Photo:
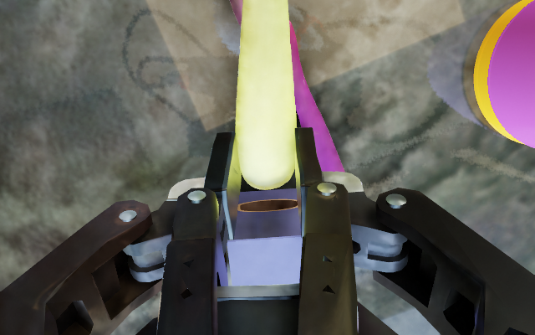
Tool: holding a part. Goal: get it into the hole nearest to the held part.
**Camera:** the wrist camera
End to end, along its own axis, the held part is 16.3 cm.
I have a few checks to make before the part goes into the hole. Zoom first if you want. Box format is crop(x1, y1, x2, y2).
crop(190, 0, 490, 300)
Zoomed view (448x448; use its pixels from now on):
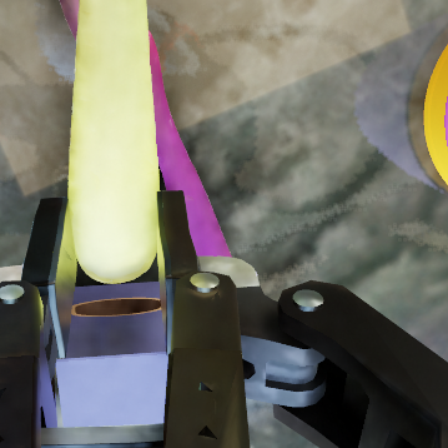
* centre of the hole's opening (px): (118, 307)
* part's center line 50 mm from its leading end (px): (109, 100)
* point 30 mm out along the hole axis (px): (116, 224)
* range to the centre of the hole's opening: 18.8 cm
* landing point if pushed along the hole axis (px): (117, 308)
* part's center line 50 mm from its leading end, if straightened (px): (113, 119)
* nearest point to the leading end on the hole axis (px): (117, 280)
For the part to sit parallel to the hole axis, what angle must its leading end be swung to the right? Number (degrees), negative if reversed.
-1
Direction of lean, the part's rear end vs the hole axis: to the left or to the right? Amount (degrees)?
left, 1°
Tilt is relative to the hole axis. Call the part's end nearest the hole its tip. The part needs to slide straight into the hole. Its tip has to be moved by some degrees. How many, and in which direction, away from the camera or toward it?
10 degrees, away from the camera.
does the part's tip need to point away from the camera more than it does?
yes
